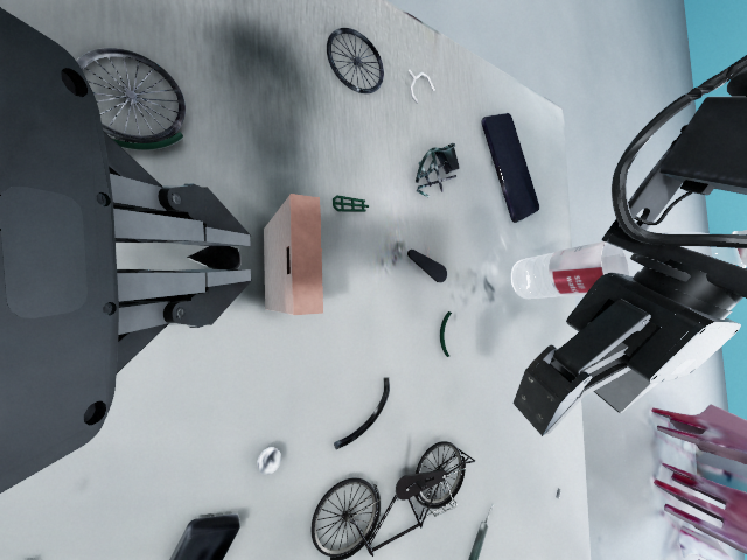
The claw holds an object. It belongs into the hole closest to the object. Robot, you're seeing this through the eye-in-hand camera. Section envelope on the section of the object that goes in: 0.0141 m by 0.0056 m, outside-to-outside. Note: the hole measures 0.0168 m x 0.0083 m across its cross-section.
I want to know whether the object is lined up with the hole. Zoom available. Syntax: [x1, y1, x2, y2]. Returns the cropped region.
[150, 180, 310, 340]
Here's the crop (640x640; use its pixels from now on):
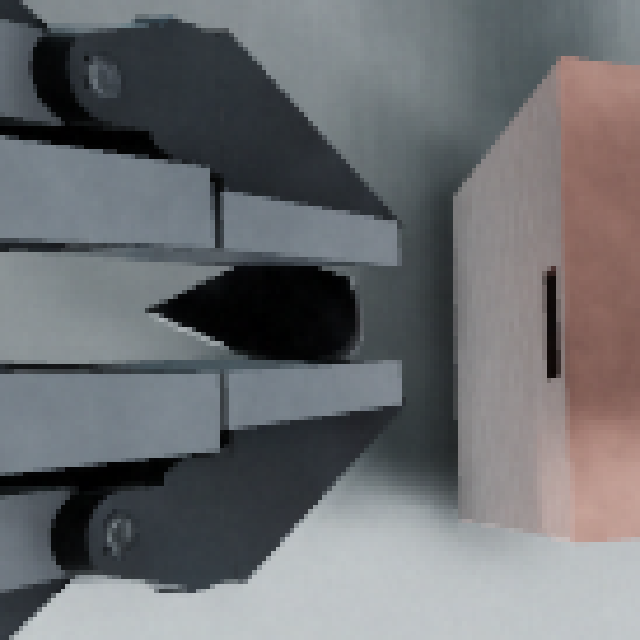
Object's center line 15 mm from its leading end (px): (238, 313)
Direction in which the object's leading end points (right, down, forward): [0.96, 0.01, 0.27]
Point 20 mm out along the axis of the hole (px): (409, 320)
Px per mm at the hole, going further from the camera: 1.6
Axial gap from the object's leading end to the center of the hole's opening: 26.5 mm
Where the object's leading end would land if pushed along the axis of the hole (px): (556, 322)

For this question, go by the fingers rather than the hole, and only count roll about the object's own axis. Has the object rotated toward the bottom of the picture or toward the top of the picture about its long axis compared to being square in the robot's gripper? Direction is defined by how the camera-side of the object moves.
Up

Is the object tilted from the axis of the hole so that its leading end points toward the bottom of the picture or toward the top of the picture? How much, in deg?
0°

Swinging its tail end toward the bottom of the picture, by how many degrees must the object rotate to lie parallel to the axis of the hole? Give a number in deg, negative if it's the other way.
0

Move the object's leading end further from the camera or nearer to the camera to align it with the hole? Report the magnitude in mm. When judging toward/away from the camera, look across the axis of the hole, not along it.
Can't tell exactly from this view: probably between 7.0 mm nearer and 6.0 mm further. I'd look again from closer, or from another side.

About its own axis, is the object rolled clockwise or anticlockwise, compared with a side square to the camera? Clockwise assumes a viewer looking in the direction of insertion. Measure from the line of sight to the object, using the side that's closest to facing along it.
Anticlockwise

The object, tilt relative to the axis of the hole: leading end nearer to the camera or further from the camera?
Nearer

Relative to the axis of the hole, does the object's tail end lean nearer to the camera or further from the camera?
Further

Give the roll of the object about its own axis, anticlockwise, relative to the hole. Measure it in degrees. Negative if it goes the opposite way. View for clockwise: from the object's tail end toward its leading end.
8
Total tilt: 14°
